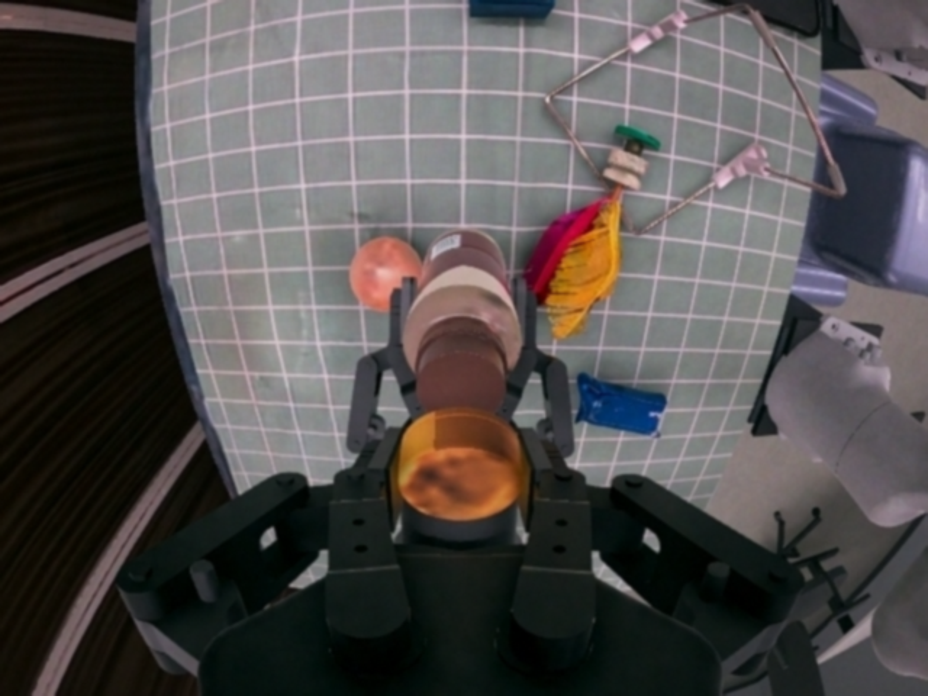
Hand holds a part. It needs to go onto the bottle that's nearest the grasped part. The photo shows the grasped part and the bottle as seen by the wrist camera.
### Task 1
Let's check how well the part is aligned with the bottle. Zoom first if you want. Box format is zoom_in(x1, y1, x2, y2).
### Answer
zoom_in(360, 290, 590, 520)
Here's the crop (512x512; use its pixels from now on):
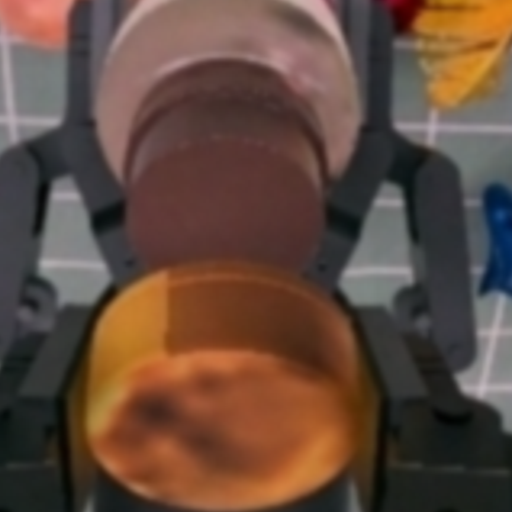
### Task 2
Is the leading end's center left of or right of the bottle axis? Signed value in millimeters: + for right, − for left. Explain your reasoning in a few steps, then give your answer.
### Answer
Leading end at [223, 355], bottle at [224, 224]
Gap along the axis ≈ 27.7 mm
Pushed straight on, it lands at [224, 251]
Its miss has a component of 0.9 px right
Scale that way ≈ 5.76 px/mm
Offset = 0.9 / 5.76 = 0.2 mm
So: +0.2
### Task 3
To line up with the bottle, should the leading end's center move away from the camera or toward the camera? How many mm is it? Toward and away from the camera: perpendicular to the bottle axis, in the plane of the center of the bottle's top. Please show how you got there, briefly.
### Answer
Leading end at [223, 355], bottle at [224, 224]
Gap along the axis ≈ 27.7 mm
Pushed straight on, it lands at [224, 251]
Its miss has a component of 27.2 px away from the camera
Scale that way ≈ 4.76 px/mm
Offset = 27.2 / 4.76 = 5.7 mm
So: 5.7 mm toward
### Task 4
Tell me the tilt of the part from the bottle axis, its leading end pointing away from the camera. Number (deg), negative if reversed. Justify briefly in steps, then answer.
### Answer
Leading end at [223, 355]
10 mm back along its center line: [224, 407]
If it were straight, that would be at [223, 401]
The difference has a component of 6.0 px away from the camera
At about 4.94 px/mm, that's 6.0 / 4.94 = 1.2 mm
Its rear end leans asin(1.2 / 10) = 7° that way, so its leading end points toward the camera
So: -7
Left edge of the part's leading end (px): [93, 354]
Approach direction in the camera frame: [0.00, -0.46, 0.89]
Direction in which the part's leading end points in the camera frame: [-0.01, -0.56, 0.83]
